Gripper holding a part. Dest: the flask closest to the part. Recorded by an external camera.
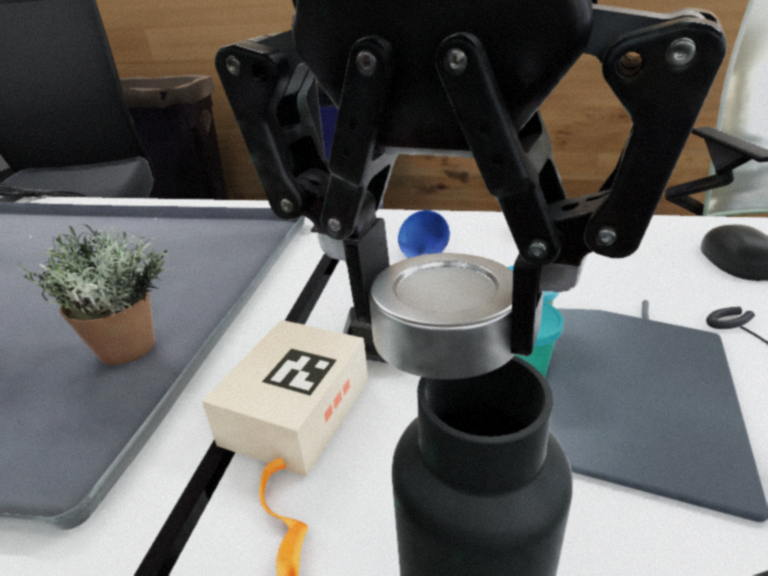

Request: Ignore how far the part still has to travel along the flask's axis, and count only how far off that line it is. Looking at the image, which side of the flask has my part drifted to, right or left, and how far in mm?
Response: Left, 15 mm
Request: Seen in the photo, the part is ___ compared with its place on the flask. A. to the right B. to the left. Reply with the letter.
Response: B
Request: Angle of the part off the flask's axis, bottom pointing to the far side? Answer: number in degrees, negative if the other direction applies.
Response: -4
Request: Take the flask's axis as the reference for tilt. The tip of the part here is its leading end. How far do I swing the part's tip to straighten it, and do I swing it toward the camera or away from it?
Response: 4°, away from the camera
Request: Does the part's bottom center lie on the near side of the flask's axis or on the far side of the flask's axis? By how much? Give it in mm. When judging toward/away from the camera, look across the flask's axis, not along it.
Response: far side, 18 mm
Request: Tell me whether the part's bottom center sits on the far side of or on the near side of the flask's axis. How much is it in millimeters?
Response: far side, 18 mm
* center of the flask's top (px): [483, 390]
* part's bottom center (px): [445, 334]
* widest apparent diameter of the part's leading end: 148 px
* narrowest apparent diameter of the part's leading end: 83 px
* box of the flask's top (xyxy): [416, 347, 552, 443]
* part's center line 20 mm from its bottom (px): [445, 288]
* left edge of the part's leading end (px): [373, 332]
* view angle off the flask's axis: 47 degrees
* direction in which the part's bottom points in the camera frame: [0.07, 0.87, 0.48]
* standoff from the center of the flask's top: 11 mm
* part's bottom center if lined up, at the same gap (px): [485, 367]
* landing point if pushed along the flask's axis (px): [445, 356]
